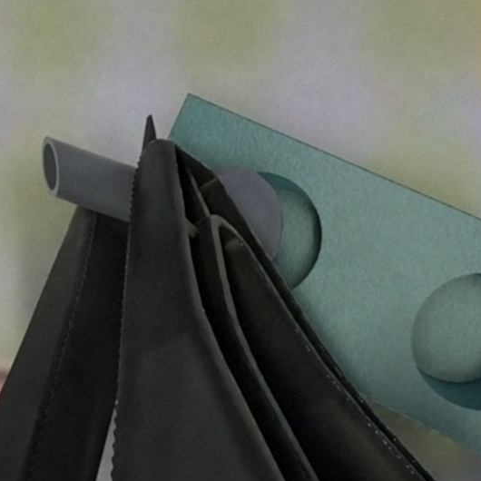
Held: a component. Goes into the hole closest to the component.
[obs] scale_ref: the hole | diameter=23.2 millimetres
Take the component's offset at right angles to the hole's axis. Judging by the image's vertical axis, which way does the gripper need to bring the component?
Down
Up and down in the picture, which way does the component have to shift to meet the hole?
Down
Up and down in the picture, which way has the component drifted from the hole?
Up
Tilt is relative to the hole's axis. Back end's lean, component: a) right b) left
b
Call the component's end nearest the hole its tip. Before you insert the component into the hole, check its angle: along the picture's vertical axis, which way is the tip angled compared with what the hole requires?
Down
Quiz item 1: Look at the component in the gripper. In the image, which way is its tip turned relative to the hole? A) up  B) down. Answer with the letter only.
B
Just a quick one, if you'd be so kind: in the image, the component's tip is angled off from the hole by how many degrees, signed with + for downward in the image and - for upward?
+6°
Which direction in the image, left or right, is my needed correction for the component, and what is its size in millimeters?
Right, 3.9 mm
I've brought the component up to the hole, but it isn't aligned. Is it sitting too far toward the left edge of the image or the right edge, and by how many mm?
The left edge, 3.9 mm
